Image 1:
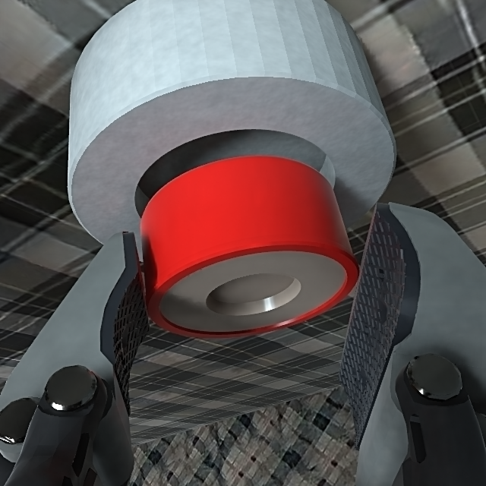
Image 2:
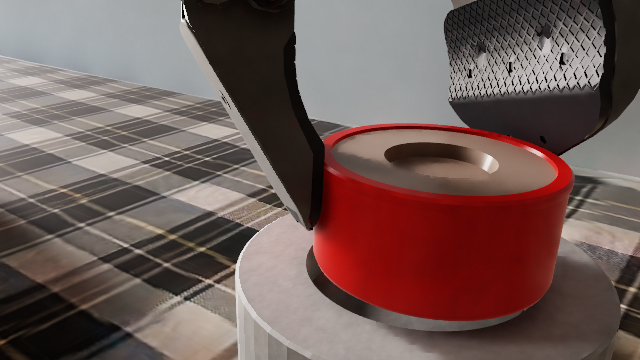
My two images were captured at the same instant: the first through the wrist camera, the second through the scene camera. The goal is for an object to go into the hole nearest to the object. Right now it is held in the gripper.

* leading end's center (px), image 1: (238, 215)
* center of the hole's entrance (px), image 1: (236, 197)
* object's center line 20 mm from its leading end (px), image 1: (251, 282)
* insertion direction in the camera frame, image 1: [-0.14, -0.86, 0.49]
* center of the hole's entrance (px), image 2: (419, 263)
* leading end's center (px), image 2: (428, 259)
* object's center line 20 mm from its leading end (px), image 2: (438, 175)
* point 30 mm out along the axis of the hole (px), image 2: (430, 139)
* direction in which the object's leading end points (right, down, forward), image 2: [-0.04, 0.94, 0.34]
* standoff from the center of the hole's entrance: 3.2 mm
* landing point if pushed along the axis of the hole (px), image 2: (427, 271)
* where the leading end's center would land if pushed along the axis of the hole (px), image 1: (236, 205)

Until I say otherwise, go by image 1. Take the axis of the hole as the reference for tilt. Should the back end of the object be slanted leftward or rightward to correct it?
It should be slanted leftward.

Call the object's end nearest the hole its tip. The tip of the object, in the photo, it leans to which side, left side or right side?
left

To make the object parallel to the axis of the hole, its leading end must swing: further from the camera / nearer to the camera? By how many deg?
0 deg

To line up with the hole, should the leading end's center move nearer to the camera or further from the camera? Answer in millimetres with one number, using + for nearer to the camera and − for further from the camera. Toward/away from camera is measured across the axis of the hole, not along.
3.9

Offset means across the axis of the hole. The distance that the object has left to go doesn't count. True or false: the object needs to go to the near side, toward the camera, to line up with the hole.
True

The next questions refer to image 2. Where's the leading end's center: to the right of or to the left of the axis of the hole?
right
